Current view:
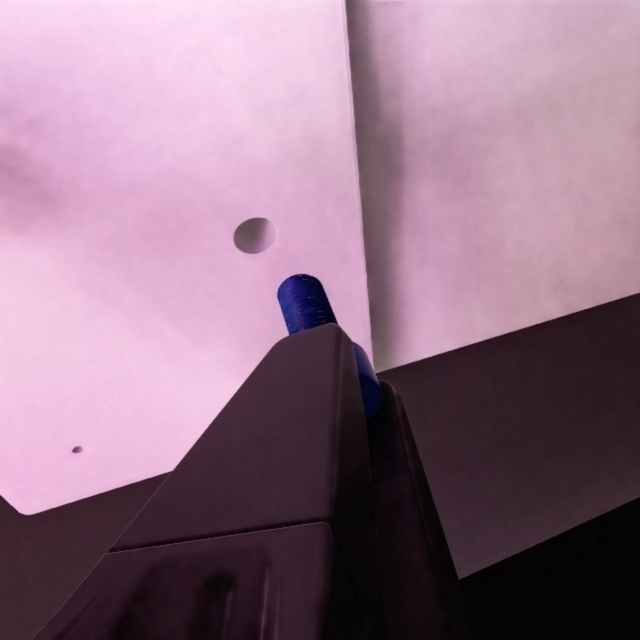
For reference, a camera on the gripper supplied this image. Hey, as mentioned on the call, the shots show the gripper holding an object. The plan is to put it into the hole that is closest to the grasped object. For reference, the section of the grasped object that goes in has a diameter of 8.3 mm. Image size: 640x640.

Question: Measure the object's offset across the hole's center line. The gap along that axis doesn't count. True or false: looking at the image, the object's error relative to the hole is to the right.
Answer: True
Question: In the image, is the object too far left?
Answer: No
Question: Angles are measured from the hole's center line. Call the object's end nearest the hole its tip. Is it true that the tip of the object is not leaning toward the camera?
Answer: Yes
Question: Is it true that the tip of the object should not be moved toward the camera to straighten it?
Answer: No
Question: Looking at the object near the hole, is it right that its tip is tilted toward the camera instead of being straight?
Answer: No
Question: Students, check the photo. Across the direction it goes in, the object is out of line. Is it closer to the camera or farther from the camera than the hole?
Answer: Closer
